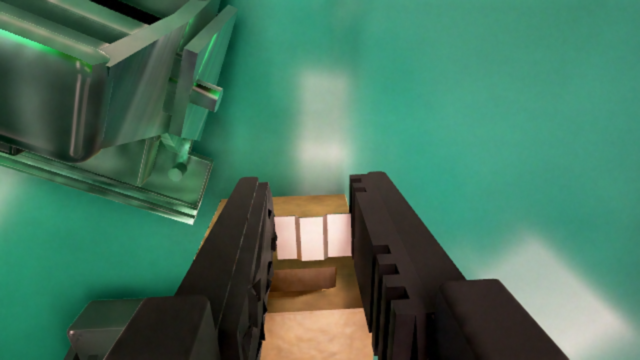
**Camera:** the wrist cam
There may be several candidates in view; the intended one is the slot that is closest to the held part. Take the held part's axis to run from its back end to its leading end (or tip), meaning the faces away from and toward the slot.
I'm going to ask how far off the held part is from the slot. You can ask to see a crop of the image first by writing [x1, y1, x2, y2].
[120, 60, 420, 360]
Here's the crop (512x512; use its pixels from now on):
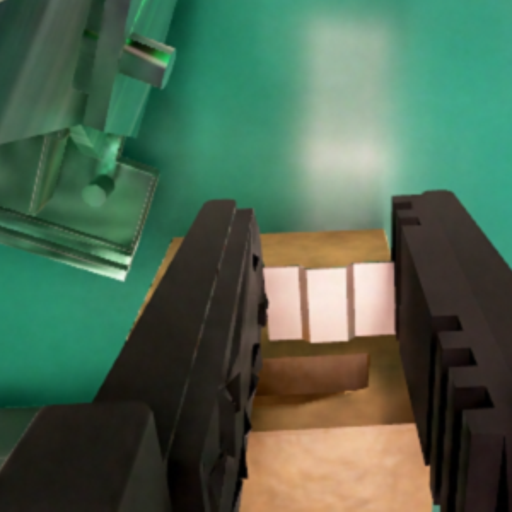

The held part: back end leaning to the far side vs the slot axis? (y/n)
yes

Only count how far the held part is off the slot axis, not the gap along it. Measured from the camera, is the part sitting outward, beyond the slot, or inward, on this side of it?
Outward

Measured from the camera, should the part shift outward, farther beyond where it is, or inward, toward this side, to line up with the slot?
Inward

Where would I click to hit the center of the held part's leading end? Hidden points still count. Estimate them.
(334, 334)

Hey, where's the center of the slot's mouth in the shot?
(280, 380)

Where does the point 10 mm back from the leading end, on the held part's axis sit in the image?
(332, 263)

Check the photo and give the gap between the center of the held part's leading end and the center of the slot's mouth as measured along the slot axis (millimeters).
4.3 mm

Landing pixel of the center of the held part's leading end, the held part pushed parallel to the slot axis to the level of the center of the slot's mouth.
(335, 361)

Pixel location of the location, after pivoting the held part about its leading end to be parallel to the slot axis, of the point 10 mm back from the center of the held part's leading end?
(332, 265)

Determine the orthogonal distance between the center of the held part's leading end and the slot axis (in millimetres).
7.6 mm
